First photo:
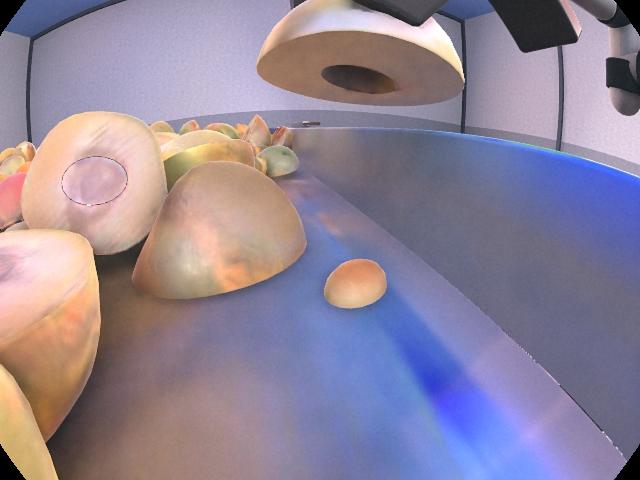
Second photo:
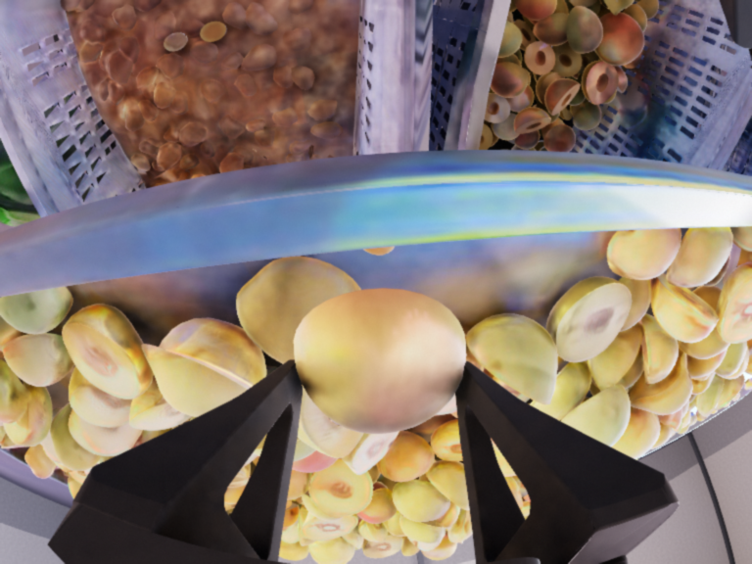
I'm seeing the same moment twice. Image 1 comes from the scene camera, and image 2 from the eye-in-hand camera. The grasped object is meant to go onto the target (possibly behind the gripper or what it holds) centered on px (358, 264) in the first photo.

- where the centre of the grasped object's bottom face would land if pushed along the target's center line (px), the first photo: [353, 256]
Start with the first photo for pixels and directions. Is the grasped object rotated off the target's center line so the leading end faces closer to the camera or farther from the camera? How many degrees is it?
closer, 9 degrees
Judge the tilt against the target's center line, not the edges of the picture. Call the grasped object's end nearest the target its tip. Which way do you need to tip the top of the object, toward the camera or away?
toward
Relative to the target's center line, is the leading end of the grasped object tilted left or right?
left
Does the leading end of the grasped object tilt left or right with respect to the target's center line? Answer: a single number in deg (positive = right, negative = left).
-3
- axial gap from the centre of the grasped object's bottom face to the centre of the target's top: 53.3 mm
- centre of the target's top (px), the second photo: [377, 245]
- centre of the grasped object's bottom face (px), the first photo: [359, 80]
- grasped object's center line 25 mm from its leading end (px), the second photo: [380, 420]
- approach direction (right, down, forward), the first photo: [0.00, 0.91, 0.41]
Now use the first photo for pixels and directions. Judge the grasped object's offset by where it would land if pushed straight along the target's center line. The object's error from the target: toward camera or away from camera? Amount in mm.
Away from camera, 5.0 mm.
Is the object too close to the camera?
No.
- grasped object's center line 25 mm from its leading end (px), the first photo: [363, 9]
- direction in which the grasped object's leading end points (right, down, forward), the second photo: [0.01, -0.64, 0.77]
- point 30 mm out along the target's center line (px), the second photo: [387, 297]
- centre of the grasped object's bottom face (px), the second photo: [380, 352]
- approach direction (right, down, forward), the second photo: [-0.12, -0.72, 0.69]
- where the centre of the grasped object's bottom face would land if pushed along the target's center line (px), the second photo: [364, 245]
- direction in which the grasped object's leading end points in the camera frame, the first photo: [-0.08, 0.96, 0.27]
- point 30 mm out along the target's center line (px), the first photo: [364, 164]
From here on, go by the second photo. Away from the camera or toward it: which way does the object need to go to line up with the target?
away
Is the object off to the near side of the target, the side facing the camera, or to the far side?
near
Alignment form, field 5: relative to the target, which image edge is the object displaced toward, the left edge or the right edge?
Left edge
